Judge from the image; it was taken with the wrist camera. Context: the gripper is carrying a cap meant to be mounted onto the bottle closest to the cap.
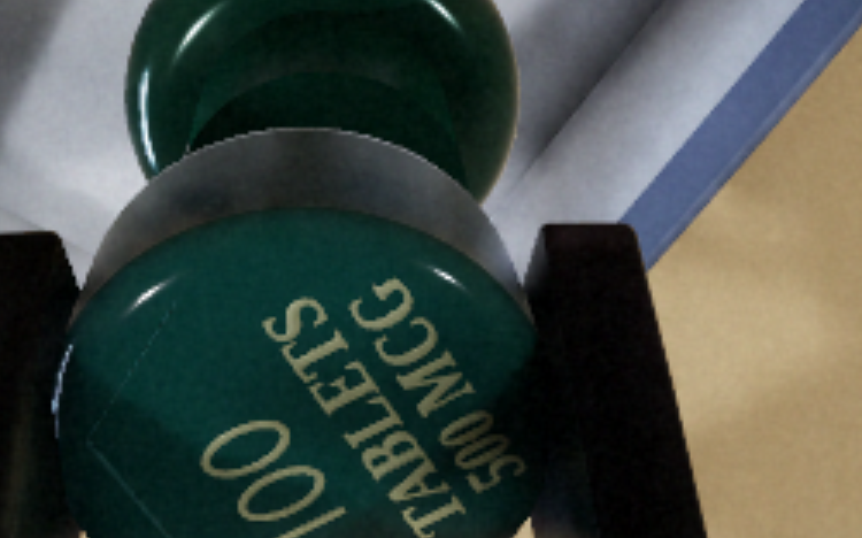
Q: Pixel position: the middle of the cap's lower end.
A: x=303, y=324
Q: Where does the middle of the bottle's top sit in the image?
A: x=323, y=207
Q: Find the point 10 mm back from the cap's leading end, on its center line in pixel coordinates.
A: x=302, y=390
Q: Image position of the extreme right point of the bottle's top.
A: x=469, y=208
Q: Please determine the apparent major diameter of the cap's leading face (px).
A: 434
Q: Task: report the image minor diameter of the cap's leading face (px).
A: 370
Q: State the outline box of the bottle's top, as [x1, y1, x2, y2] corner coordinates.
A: [176, 72, 468, 329]
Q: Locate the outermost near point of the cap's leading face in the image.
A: x=304, y=123
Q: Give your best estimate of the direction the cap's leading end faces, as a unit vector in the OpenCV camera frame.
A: [-0.02, -0.39, 0.92]
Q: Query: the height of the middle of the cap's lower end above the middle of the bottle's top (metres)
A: 0.0190
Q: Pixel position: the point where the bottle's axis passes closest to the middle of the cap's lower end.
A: x=323, y=307
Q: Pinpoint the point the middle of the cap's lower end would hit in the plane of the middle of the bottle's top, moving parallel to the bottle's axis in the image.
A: x=305, y=222
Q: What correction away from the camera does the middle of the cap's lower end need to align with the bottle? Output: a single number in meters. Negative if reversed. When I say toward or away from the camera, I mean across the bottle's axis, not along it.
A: -0.0019
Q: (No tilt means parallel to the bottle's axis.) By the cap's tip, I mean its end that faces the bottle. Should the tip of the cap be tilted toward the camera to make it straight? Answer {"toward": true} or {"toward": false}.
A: {"toward": true}
